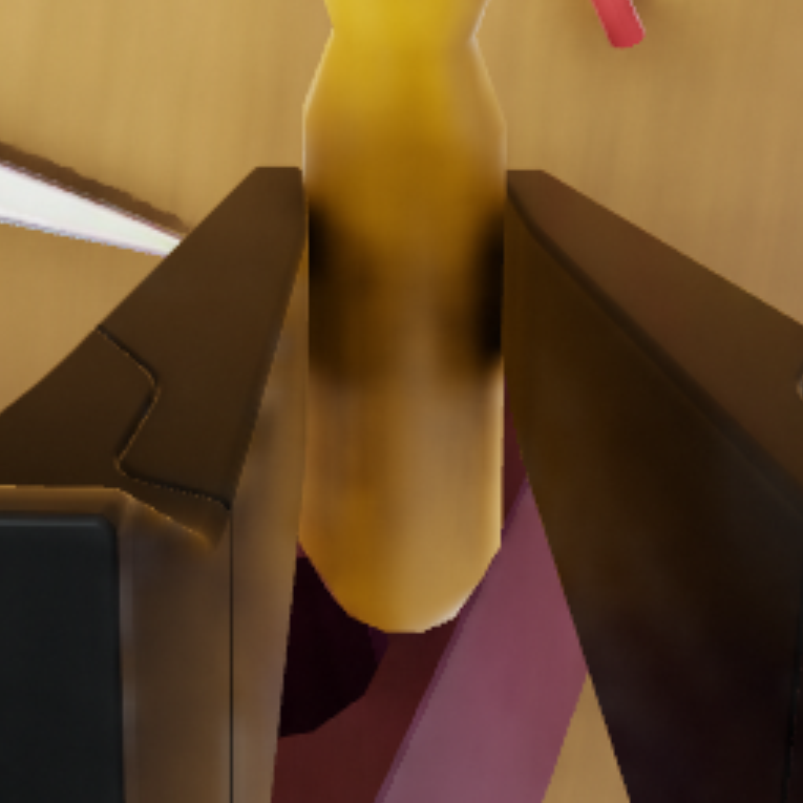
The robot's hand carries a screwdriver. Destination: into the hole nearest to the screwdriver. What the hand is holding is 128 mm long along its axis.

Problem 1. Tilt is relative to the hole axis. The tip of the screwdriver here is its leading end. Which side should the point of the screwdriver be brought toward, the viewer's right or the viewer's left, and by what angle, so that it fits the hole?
The viewer's right, 13.0°
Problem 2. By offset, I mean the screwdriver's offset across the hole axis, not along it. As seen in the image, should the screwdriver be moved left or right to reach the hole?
Left
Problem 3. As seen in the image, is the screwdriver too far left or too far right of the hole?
Too far right
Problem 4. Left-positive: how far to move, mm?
10.7 mm
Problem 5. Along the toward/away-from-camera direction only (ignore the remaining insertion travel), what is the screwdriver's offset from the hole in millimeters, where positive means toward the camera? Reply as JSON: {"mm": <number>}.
{"mm": 3.4}
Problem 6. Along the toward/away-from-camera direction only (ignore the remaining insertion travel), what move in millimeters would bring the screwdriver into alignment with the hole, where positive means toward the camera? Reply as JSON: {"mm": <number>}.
{"mm": -3.4}
